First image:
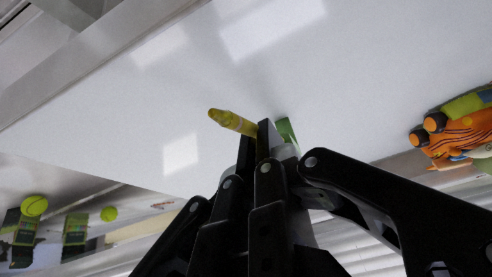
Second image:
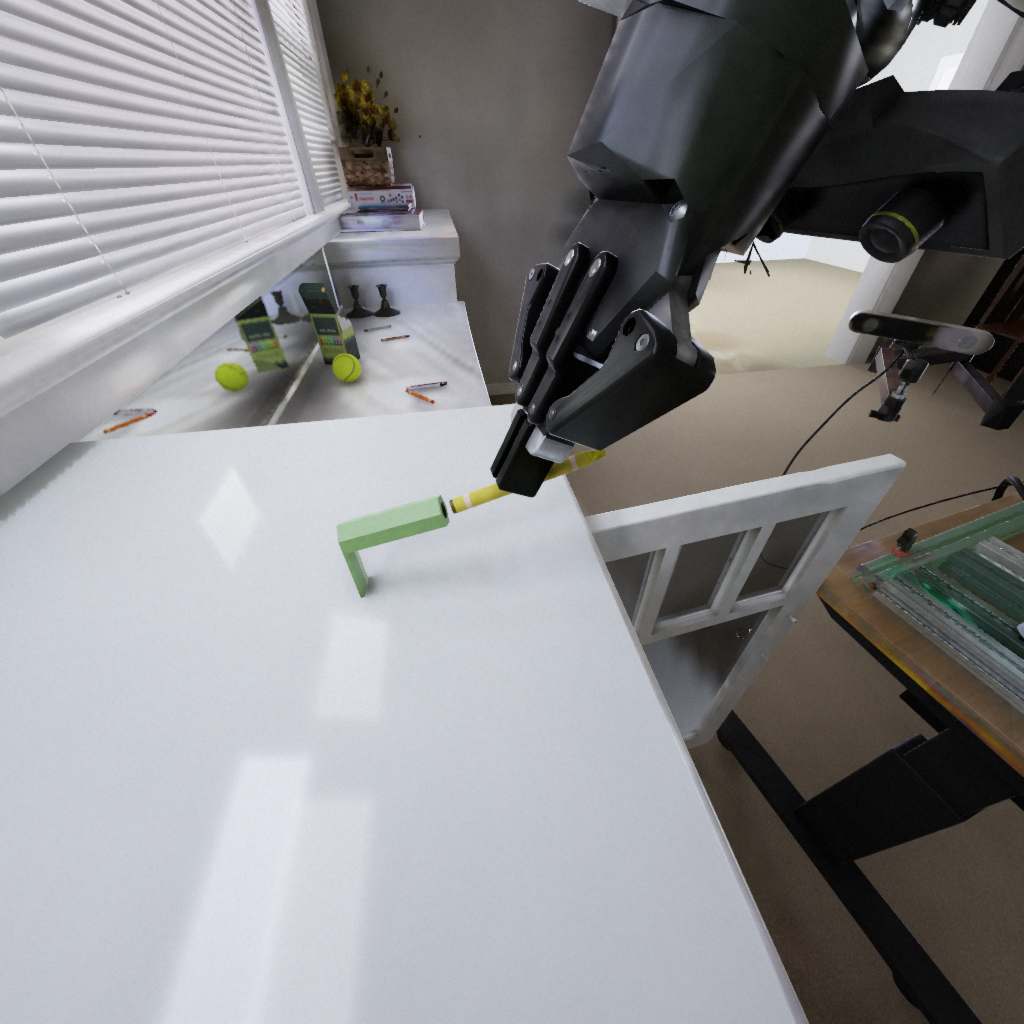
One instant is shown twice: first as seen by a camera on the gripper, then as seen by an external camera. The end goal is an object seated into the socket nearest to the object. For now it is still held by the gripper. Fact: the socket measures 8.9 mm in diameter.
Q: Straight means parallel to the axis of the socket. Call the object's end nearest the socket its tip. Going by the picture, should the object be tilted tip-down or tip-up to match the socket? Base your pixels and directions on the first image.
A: tip-down
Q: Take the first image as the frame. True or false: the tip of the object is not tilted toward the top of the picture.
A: False
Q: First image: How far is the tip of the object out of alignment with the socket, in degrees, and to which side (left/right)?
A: 7 degrees, right
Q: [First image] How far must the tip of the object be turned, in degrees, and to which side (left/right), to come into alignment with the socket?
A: 7 degrees, left
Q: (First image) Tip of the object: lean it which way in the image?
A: Left
